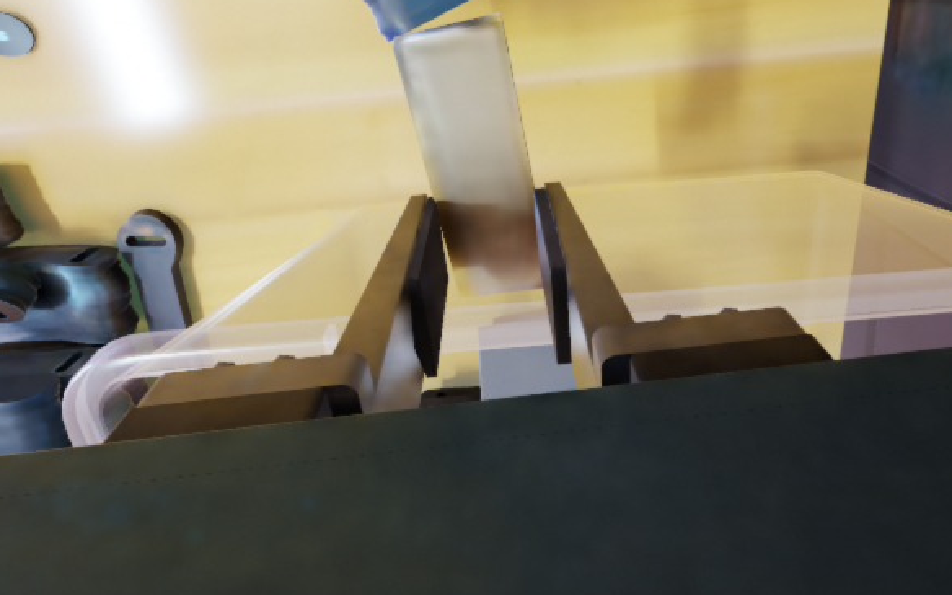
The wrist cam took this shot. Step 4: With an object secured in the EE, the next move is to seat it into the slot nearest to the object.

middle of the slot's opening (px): [539, 403]
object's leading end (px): [506, 290]
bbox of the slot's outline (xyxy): [499, 386, 581, 420]
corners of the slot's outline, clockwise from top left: [499, 400], [578, 386], [581, 406], [500, 420]
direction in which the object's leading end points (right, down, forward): [0.11, 0.74, 0.66]
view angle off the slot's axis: 23 degrees
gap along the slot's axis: 78.3 mm
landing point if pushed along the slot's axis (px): [544, 394]
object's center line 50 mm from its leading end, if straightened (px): [464, 176]

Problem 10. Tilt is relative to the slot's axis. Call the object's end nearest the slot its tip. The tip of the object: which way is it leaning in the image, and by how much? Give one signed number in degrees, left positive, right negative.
5°

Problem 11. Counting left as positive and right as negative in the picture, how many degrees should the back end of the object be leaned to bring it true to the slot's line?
5°

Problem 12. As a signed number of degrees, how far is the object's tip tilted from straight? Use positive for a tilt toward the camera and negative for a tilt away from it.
+4°

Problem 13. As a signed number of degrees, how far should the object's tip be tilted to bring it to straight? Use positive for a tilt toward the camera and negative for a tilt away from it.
-4°

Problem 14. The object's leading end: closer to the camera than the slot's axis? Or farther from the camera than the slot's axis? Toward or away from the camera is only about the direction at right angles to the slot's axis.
farther
